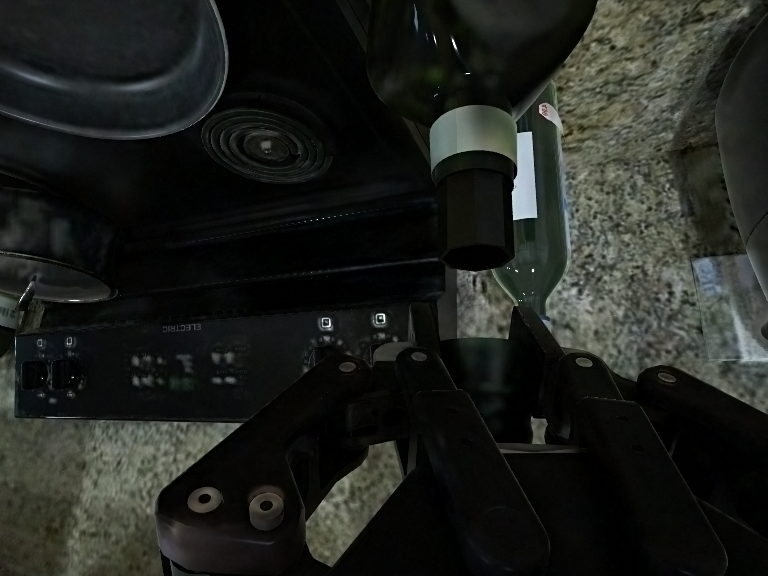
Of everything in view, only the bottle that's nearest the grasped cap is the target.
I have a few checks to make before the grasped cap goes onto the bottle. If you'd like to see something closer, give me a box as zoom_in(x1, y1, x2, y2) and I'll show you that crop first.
zoom_in(350, 200, 650, 500)
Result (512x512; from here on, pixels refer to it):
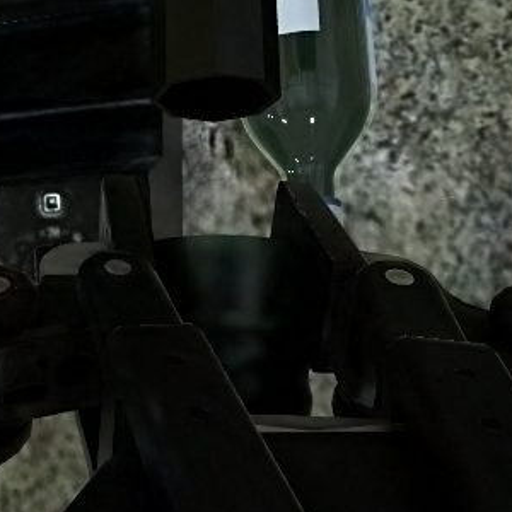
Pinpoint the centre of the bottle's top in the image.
[214, 99]
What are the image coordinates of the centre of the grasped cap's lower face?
[217, 252]
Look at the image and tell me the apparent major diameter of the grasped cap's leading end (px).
166 px
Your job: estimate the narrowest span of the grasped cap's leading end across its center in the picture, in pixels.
33 px
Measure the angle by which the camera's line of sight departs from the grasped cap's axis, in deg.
79°
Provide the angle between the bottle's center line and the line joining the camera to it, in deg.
68°
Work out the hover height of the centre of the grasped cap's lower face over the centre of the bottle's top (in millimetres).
30 mm
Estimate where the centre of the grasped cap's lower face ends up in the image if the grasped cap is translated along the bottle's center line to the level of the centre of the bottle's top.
[214, 102]
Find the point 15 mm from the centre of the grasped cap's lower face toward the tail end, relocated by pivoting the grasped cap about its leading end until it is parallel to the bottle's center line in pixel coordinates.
[219, 333]
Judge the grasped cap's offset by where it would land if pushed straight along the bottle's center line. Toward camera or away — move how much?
2 mm toward the camera.
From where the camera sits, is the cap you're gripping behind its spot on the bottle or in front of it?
Behind
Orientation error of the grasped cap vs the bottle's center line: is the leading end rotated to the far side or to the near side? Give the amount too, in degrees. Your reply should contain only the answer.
0°
